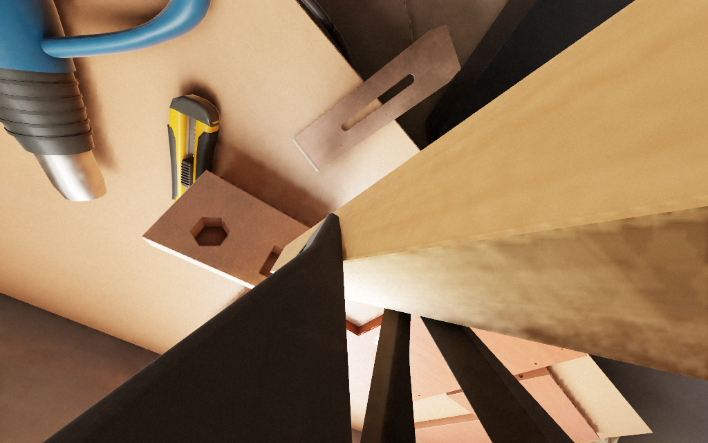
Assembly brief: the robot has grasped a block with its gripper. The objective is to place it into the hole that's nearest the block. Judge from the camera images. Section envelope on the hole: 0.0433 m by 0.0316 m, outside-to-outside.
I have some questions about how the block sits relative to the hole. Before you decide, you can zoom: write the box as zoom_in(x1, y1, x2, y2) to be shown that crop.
zoom_in(230, 200, 410, 380)
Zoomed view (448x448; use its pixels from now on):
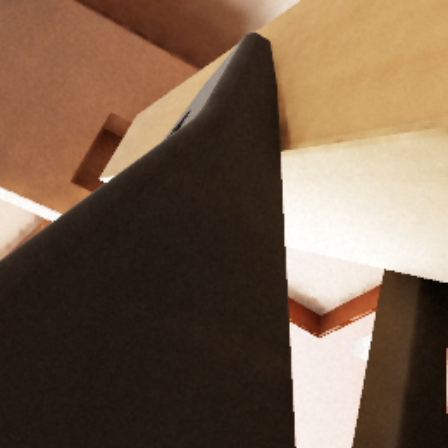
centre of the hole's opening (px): (139, 169)
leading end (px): (164, 169)
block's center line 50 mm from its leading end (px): (201, 164)
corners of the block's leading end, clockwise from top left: (137, 113), (224, 161), (191, 225), (98, 179)
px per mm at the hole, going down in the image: 2.5
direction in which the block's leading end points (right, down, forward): [-0.45, 0.22, 0.87]
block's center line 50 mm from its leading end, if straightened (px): (207, 145)
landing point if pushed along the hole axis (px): (149, 178)
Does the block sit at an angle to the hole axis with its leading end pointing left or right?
right
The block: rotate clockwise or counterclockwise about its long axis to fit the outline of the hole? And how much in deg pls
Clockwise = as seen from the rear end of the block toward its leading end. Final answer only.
counterclockwise, 1°
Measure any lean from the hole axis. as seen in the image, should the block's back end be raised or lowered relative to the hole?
it should be raised.
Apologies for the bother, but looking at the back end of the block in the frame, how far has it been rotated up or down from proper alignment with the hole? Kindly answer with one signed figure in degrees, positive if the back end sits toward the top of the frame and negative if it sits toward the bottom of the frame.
-7°
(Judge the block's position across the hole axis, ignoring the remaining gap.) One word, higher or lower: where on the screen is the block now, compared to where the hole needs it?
lower
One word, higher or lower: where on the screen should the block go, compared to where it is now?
higher
